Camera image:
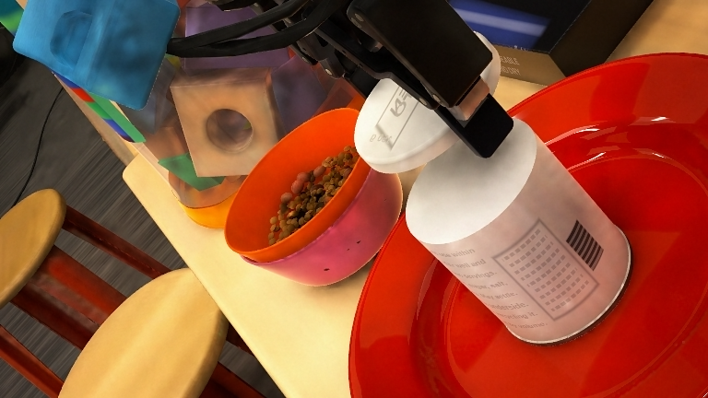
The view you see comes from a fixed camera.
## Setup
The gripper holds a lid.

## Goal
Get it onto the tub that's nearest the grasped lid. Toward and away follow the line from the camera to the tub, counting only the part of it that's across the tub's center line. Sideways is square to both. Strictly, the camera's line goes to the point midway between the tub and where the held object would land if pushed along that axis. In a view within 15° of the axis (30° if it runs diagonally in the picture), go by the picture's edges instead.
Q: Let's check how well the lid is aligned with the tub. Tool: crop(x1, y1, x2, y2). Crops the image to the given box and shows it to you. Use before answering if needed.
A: crop(350, 0, 670, 320)
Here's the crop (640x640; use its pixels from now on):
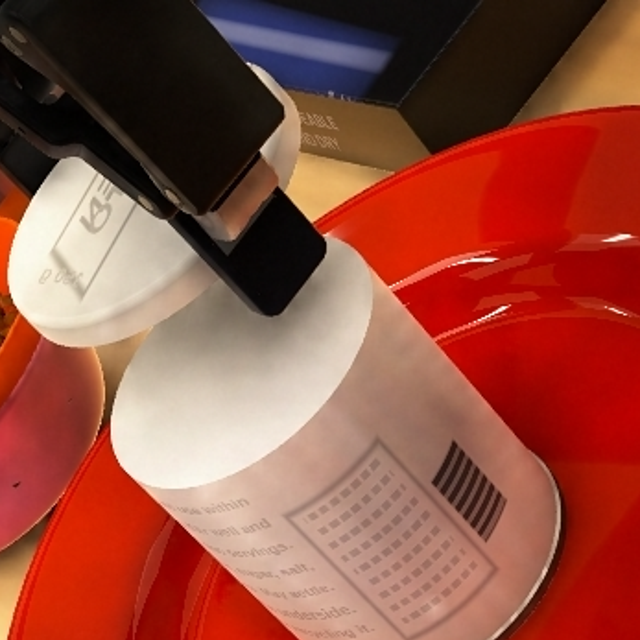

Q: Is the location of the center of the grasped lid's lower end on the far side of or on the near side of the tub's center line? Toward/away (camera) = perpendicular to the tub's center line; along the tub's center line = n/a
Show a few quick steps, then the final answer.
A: Lower end at (159, 211), tub at (236, 357)
Gap along the axis ≈ 29.5 mm
Pushed straight on, it lands at (233, 290)
Its miss has a component of 51.5 px to the far side
Scale that way ≈ 2.3 px/mm
Offset = 51.5 / 2.3 = 22.4 mm
Answer: Far side

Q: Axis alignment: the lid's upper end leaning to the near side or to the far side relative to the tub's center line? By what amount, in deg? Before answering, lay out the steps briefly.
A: If it were straight, the lid would be seen about 61° from end-on
It's seen about 60° from end-on
Its upper end leans 61 - 60 = 1° to the near side, so its lower end points to the far side
Answer: Near side, 1°
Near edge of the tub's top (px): (300, 428)
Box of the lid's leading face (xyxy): [28, 81, 301, 348]
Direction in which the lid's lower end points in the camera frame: [0.64, 0.58, 0.50]
